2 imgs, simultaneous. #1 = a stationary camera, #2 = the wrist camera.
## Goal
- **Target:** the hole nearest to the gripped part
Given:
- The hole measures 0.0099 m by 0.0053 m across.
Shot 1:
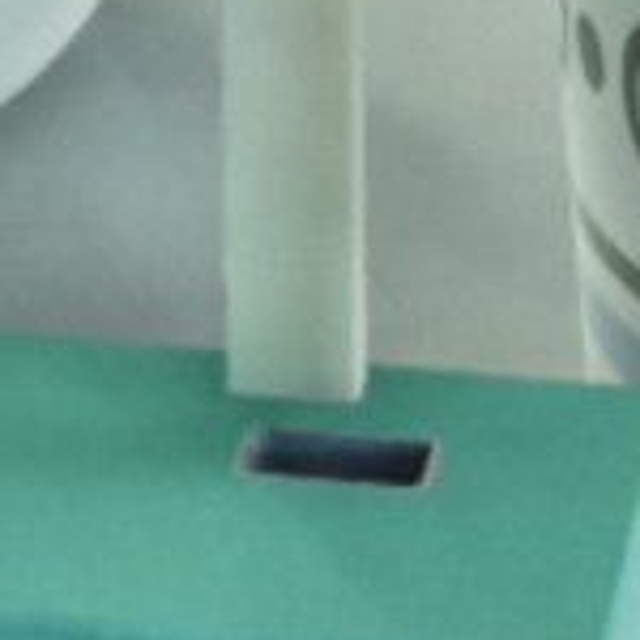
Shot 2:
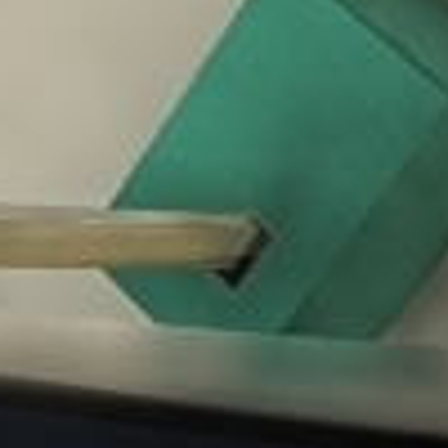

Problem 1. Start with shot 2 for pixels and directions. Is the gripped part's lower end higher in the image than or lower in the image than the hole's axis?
Higher

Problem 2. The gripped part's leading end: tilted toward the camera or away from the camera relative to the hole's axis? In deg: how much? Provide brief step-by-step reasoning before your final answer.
If it were straight, the gripped part would be seen about 30° from end-on
It's seen about 34° from end-on
Its rear end leans 34 - 30 = 4° away from the camera, so its leading end points toward the camera
Answer: 4° toward

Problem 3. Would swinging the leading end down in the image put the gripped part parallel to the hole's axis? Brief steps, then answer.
Leading end at (237, 242)
30 mm back along its center line: (94, 240)
If it were straight, that would be at (110, 260)
The difference has a component of 22.0 px up in the image
At about 8.59 px/mm, that's 22.0 / 8.59 = 2.6 mm
Its rear end leans asin(2.6 / 30) = 5° that way, so its leading end points down in the image
Answer: No

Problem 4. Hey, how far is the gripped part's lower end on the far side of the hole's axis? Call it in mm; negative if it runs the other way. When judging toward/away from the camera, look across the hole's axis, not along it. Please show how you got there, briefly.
Shot 2: leading end at (237, 242), hole at (240, 251)
Shot 1: leading end at (295, 383), hole at (337, 457)
Let g be the gap along the axis, d the offset away from shot 2's camera, and s the offset downward in shot 2
s ≈ -1.3 mm
In shot 2 it looks 0.1 mm out along the axis: 0.49 g + 0.87 d + 0.01 s = 0.1
In shot 1 it looks 3.9 mm out along the axis: 0.88 g - 0.36 d + 0.3 s = 3.9
Solving: g = 4.0 mm, d = -2.1 mm
Answer: -2.1
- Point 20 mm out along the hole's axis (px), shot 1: (345, 122)
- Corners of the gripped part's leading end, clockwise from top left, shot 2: (246, 213), (260, 227), (229, 270), (216, 256)
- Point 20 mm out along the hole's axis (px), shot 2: (161, 264)
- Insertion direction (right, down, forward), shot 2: [0.62, 0.06, 0.78]
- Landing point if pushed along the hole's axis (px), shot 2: (252, 239)
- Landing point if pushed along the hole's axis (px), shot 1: (293, 449)
